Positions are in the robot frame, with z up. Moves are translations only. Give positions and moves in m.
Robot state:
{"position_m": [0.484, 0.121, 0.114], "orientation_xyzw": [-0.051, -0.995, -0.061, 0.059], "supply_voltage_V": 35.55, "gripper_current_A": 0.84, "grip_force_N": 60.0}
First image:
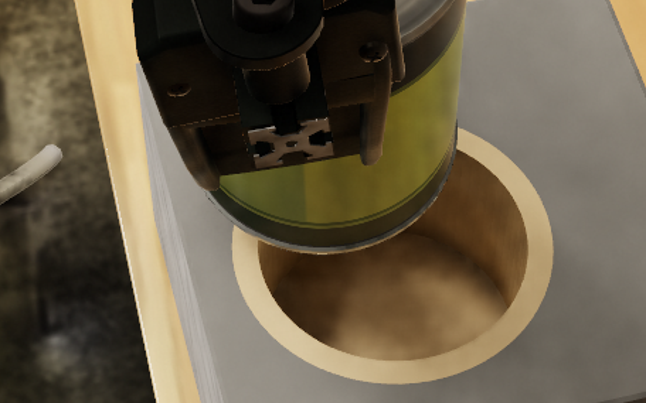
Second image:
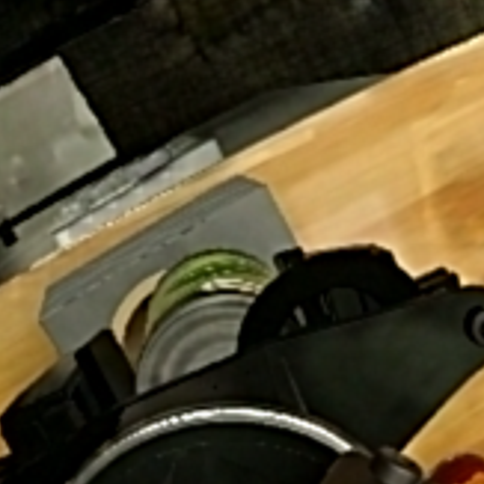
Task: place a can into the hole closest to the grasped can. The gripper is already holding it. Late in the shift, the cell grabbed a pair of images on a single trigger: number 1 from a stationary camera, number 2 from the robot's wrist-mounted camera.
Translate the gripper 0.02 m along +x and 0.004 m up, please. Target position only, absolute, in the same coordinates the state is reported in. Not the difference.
[0.504, 0.121, 0.118]
